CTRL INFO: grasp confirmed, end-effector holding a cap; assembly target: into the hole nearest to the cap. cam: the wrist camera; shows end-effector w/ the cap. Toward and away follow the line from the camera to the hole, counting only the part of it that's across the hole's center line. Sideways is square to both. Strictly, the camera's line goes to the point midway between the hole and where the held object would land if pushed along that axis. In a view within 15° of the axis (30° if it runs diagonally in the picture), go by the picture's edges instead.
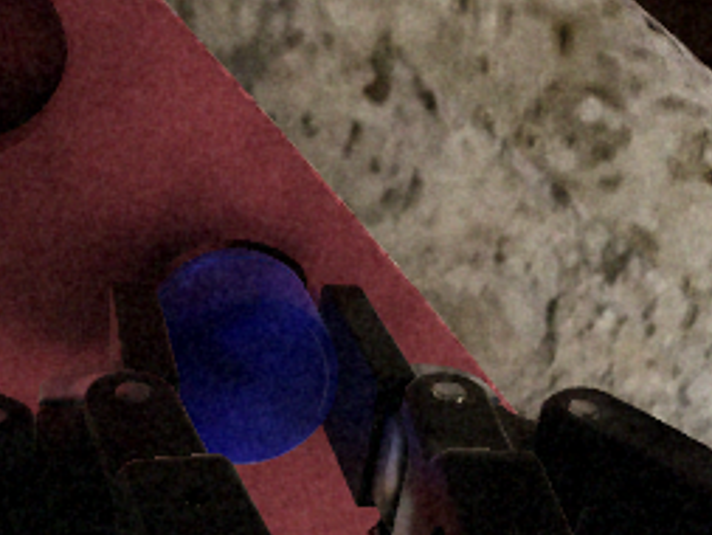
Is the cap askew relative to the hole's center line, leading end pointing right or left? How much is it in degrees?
0°
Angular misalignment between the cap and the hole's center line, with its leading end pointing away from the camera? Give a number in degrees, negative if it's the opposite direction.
-1
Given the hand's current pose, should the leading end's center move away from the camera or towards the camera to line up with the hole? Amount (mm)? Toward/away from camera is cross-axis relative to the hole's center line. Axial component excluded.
Away, 1.8 mm
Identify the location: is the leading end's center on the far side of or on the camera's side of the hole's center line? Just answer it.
Camera's side
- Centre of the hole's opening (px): (229, 330)
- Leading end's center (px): (228, 328)
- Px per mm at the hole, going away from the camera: 5.0
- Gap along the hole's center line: 3.0 mm
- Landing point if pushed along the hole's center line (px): (226, 321)
